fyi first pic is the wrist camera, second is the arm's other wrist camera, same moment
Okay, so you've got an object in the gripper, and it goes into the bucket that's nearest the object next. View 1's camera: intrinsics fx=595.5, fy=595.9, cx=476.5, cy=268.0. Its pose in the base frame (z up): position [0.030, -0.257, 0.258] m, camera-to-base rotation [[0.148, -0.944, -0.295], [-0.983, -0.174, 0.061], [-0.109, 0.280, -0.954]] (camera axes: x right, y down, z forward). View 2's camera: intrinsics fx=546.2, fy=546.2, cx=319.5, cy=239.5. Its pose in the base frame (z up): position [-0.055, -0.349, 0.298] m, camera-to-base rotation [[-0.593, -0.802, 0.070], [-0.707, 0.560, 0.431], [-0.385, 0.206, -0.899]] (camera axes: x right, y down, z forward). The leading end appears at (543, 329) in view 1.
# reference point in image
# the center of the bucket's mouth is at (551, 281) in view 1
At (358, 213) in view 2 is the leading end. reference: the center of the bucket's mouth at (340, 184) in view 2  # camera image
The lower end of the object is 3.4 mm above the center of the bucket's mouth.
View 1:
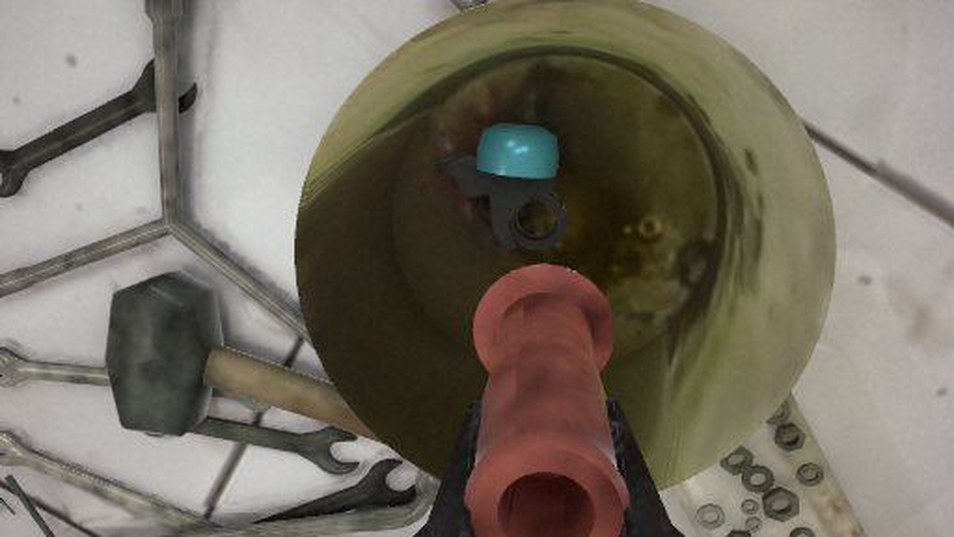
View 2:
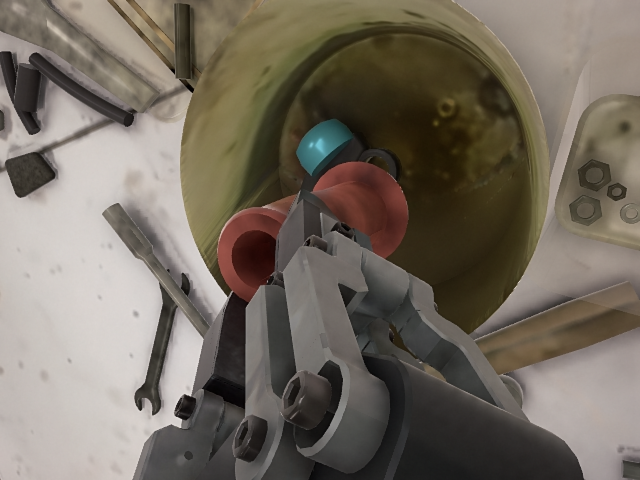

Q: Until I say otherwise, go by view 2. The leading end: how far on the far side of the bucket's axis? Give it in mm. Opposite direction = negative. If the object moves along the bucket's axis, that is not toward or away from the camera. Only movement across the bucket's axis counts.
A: -4.2

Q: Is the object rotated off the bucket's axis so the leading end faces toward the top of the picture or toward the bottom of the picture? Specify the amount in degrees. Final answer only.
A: down, 1°
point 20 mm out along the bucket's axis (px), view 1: (551, 303)
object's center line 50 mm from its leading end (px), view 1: (544, 409)
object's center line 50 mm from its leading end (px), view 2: (310, 235)
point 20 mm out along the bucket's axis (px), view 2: (322, 190)
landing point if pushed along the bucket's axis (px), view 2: (361, 211)
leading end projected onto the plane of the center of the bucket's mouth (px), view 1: (543, 325)

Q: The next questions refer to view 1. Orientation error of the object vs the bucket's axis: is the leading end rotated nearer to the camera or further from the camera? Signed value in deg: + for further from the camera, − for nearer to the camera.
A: 1

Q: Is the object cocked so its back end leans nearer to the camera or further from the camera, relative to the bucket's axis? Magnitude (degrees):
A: nearer, 1°
